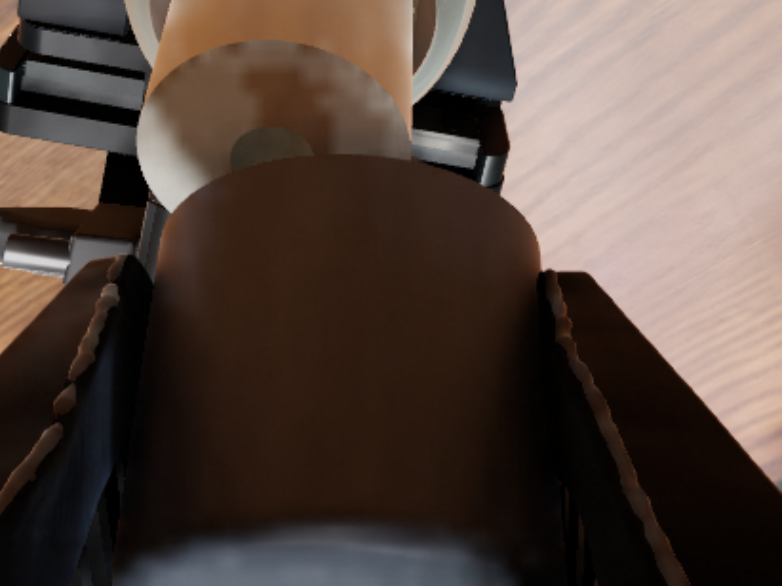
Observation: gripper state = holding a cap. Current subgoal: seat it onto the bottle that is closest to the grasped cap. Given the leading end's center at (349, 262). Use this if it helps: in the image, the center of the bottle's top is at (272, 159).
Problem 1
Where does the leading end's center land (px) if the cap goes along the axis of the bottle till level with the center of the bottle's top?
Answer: (354, 163)

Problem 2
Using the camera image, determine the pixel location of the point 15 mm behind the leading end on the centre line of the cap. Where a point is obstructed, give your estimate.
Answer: (343, 447)

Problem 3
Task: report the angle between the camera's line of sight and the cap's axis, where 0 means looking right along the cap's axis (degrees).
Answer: 61

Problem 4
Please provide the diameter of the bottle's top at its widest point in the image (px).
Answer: 275

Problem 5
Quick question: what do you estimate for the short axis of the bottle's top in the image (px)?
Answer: 211

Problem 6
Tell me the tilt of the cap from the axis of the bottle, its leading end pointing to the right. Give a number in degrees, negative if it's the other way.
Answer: -2

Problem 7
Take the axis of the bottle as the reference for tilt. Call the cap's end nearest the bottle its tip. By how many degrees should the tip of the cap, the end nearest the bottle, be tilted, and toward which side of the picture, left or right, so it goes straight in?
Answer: 2° to the right

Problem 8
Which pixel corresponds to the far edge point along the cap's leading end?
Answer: (335, 348)

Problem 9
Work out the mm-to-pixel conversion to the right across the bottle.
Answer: 10.6

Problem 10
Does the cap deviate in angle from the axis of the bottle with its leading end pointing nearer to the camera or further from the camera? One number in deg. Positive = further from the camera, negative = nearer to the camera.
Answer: -15

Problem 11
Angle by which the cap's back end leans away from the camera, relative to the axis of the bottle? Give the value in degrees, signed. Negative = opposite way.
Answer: 15

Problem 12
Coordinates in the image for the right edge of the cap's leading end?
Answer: (537, 274)

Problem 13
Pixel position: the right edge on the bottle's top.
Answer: (412, 172)
